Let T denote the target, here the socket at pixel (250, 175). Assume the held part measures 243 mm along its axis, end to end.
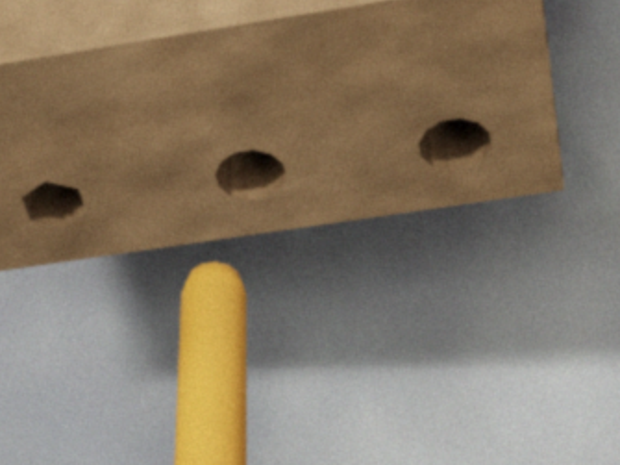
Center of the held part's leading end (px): [214, 278]
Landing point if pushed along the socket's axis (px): [215, 118]

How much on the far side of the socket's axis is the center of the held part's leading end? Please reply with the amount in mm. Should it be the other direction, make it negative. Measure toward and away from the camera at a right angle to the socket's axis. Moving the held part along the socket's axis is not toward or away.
-8.8

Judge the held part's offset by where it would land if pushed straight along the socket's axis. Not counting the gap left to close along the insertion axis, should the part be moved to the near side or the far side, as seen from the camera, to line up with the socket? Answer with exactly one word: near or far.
far

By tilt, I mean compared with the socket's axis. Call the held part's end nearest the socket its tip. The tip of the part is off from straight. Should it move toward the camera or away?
away

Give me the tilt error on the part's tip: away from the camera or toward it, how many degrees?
Toward the camera, 2°
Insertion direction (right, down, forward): [0.02, -0.75, 0.66]
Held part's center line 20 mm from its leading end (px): [211, 440]
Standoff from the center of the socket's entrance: 23.3 mm
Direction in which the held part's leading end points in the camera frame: [0.03, -0.77, 0.64]
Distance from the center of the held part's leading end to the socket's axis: 9.6 mm
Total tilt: 2°
